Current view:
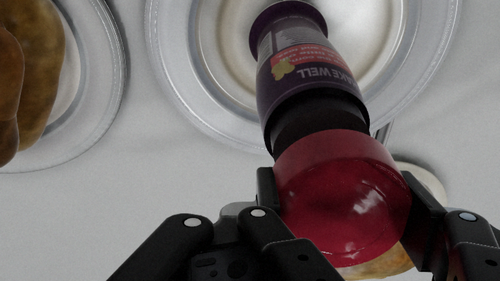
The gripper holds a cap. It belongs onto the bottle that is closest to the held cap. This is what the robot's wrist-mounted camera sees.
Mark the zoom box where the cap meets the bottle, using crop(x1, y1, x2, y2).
crop(230, 70, 420, 260)
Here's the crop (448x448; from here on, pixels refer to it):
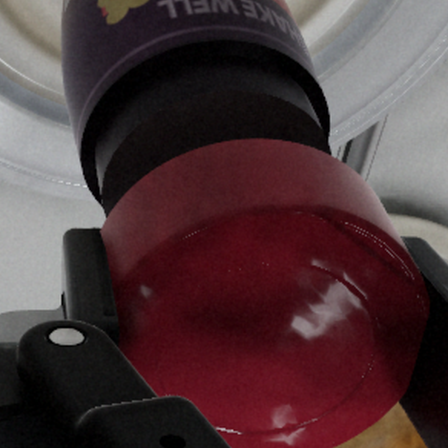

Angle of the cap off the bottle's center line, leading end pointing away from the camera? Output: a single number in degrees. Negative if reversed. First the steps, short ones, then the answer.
If it were straight, the cap would be seen about 47° from end-on
It's seen about 37° from end-on
Its back end leans 47 - 37 = 10° towards the camera, so its leading end points away from the camera
Answer: 10
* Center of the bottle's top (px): (217, 185)
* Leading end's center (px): (240, 269)
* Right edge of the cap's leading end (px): (389, 227)
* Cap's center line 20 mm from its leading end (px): (264, 348)
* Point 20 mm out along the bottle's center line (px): (241, 263)
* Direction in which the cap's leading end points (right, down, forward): [-0.01, -0.50, 0.87]
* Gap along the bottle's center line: 20.9 mm
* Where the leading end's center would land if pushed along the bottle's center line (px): (215, 187)
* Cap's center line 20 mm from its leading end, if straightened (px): (269, 363)
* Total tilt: 10°
